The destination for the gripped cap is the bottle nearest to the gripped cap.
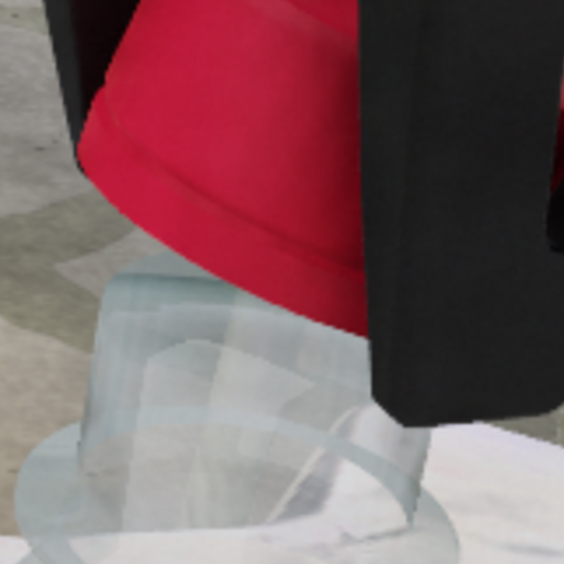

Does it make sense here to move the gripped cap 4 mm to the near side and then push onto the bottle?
Not yet. That move goes the wrong way. Tilt the gripped cap's top 13.7° left and 7.2° to the near side, pivoting on its leading end. Shift the gripped cap 4 mm to the far side. Then push it straight on.
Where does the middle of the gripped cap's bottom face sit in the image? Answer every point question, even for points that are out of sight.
(290, 235)
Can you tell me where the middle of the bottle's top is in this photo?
(275, 324)
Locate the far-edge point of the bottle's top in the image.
(289, 252)
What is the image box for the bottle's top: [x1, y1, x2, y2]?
[100, 245, 446, 410]
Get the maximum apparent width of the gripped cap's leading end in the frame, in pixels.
464 px
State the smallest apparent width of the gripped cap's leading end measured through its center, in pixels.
131 px
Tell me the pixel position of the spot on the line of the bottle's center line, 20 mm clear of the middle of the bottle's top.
(324, 65)
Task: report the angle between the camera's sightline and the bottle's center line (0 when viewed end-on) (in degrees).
64.3°
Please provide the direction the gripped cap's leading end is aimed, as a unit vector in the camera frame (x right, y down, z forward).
[-0.40, 0.86, 0.32]
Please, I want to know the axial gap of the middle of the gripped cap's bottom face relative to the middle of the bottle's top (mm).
9 mm
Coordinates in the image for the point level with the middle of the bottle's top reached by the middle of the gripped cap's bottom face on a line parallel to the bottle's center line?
(268, 349)
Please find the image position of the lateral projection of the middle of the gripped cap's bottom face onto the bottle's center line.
(297, 211)
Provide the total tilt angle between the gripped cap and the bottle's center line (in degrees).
15.4°
